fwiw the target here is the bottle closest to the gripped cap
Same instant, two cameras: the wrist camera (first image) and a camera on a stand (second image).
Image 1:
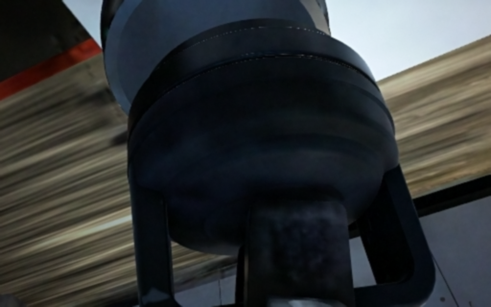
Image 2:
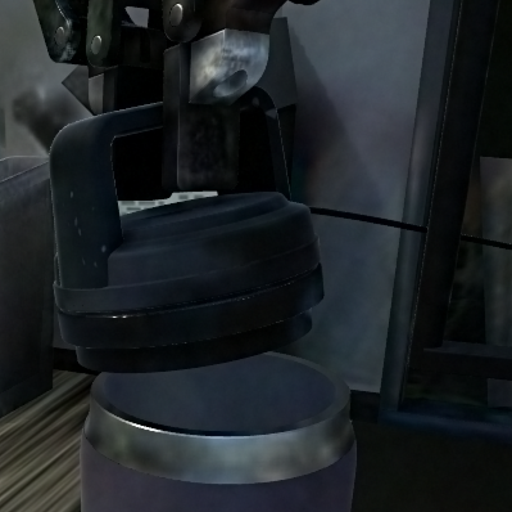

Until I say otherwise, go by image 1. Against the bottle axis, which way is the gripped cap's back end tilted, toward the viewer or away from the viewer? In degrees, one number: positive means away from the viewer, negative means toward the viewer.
10.2
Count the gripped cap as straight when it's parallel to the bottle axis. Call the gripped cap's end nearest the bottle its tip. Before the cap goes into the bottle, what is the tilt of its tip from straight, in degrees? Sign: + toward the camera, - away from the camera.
+10.2°
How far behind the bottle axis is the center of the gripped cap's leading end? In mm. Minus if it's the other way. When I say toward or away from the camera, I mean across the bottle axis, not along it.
5
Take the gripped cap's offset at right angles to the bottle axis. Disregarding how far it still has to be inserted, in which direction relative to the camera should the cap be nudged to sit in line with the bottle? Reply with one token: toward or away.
toward
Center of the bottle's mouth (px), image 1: [221, 72]
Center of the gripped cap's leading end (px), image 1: [250, 108]
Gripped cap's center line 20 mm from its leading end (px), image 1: [260, 158]
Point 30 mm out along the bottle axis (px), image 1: [229, 129]
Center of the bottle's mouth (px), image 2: [215, 386]
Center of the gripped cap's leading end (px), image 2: [190, 340]
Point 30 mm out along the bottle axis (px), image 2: [219, 293]
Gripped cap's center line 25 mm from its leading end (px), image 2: [179, 258]
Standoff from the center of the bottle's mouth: 16 mm
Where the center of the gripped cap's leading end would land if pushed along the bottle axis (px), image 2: [188, 389]
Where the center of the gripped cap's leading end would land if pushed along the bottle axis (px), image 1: [244, 80]
